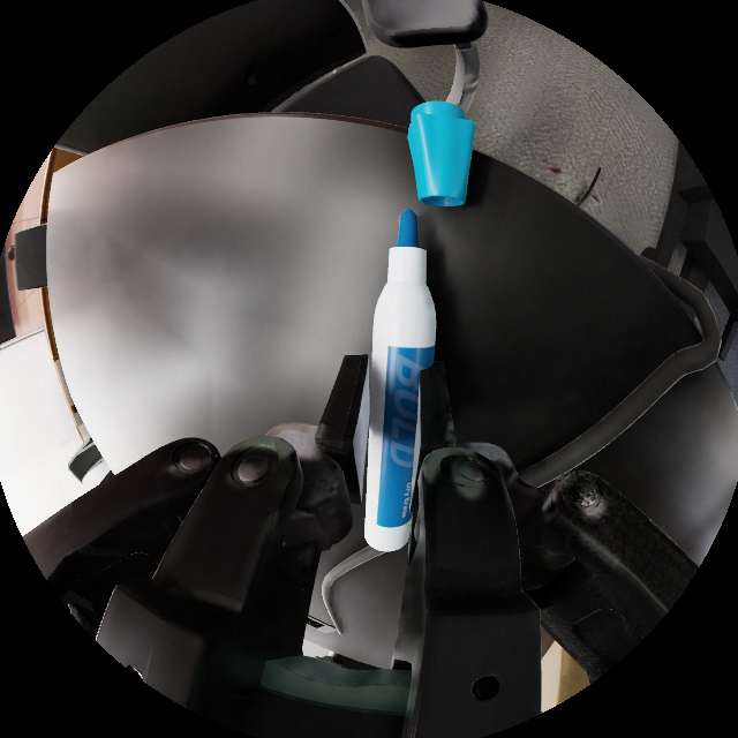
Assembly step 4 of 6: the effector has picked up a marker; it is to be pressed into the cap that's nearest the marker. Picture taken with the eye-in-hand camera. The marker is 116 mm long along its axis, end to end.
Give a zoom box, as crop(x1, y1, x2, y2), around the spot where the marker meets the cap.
crop(350, 160, 510, 320)
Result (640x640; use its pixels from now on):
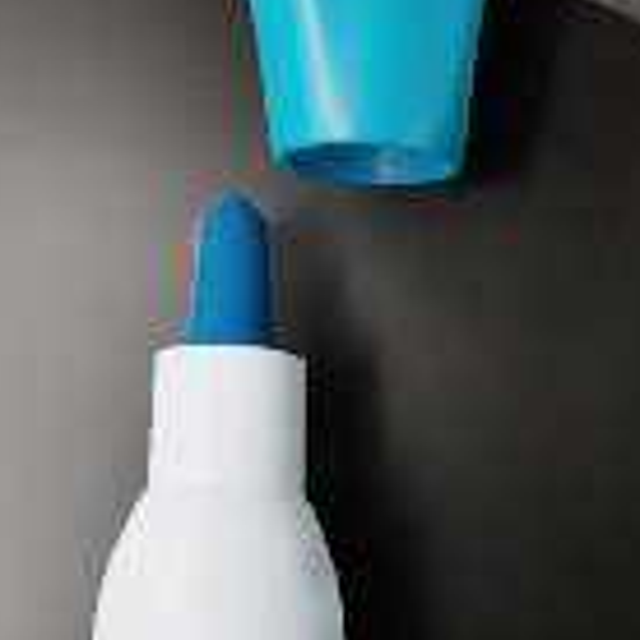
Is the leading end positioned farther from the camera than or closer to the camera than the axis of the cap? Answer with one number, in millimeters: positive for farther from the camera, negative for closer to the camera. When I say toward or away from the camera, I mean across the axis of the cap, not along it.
3.5
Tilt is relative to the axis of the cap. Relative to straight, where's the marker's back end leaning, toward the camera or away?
It's leaning toward the camera.
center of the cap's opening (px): [368, 164]
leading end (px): [234, 197]
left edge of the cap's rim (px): [283, 160]
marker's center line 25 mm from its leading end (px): [223, 545]
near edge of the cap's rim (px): [373, 144]
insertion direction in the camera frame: [0.00, -0.92, -0.38]
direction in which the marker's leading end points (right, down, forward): [0.03, -0.96, -0.26]
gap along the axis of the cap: 2.0 mm
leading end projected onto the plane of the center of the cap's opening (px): [234, 171]
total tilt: 7°
